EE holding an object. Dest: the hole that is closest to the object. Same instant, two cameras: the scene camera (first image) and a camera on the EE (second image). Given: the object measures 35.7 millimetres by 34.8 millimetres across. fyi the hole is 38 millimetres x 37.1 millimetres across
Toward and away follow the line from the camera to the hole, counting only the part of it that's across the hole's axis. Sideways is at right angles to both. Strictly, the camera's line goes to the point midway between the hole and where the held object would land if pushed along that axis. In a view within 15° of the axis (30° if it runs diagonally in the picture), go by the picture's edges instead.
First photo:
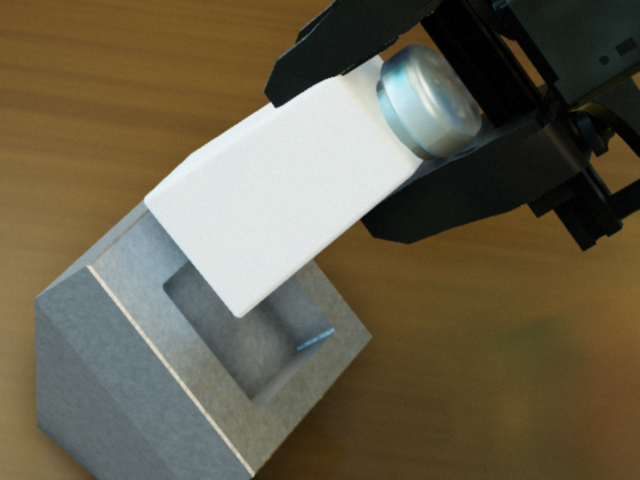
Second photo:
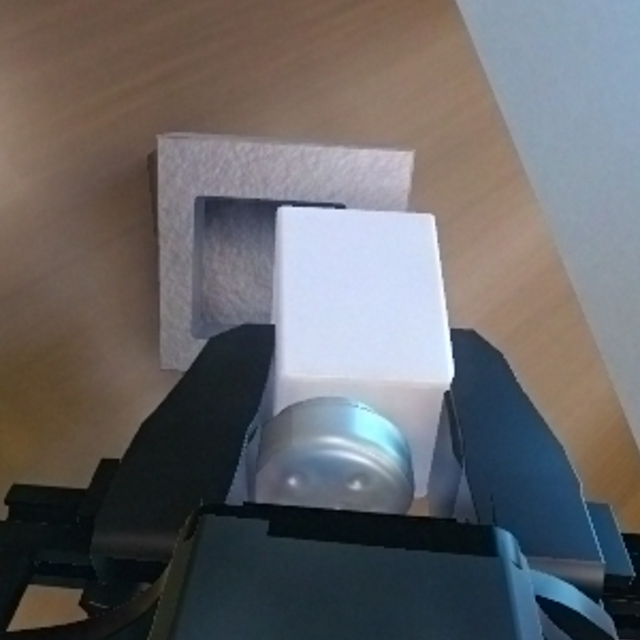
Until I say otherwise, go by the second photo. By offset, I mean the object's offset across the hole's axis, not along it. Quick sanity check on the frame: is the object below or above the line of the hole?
Above

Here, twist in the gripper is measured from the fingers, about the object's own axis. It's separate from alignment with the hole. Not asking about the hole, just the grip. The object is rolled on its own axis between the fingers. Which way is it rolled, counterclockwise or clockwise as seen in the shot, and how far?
Clockwise, 2°

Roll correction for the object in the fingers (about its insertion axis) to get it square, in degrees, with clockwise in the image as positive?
-2°

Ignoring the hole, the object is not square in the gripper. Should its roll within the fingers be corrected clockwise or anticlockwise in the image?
Anticlockwise

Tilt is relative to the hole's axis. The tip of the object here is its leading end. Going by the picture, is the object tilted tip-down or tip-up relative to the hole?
tip-up

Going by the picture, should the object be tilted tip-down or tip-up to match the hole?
tip-down

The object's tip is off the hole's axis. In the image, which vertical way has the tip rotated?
Up

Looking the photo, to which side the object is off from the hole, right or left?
Right

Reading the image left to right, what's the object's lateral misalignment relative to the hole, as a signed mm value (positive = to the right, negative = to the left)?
+20.3 mm

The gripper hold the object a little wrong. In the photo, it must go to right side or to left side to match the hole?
Left side
